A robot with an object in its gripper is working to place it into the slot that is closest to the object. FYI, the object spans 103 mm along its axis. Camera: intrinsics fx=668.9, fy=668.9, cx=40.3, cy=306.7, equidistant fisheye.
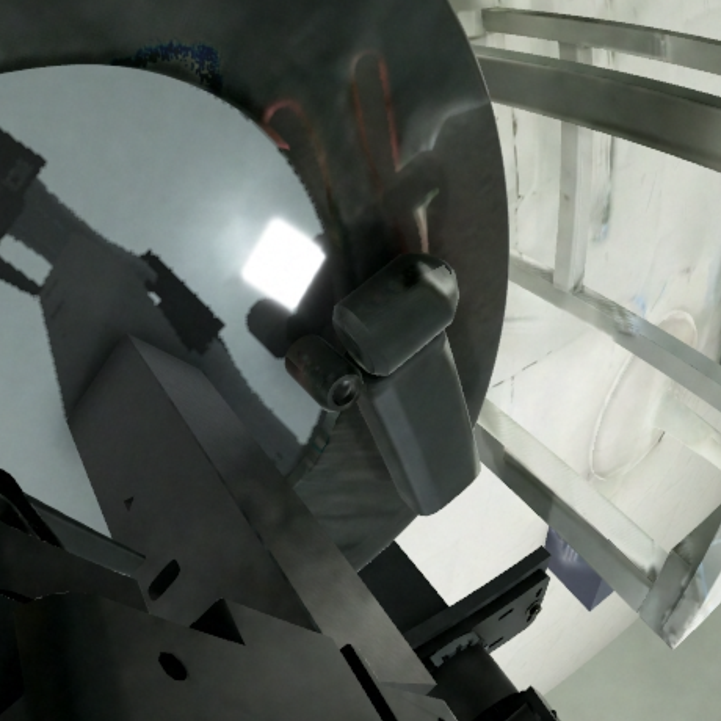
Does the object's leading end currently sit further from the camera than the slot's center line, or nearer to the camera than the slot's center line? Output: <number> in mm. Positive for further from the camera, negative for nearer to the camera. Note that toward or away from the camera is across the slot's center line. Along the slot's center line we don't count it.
-3.6
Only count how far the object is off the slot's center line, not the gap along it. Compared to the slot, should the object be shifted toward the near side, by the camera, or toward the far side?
Toward the far side, 3.6 mm.
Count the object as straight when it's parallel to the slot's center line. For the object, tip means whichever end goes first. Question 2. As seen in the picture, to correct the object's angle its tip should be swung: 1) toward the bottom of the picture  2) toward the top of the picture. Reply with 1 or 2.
2
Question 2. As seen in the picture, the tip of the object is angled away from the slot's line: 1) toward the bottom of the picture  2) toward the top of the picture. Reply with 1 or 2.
1
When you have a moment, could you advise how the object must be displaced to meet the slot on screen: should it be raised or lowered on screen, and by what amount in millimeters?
Lowered, 1.9 mm
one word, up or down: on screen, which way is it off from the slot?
up
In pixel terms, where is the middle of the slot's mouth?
(163, 580)
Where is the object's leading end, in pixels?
(136, 565)
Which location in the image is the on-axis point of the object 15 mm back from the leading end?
(90, 546)
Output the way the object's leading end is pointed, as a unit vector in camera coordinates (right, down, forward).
[0.80, 0.50, 0.33]
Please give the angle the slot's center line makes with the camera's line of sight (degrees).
51 deg
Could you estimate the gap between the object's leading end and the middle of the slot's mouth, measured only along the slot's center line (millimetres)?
12.6 mm
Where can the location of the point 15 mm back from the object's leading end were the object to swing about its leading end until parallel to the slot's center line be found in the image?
(88, 551)
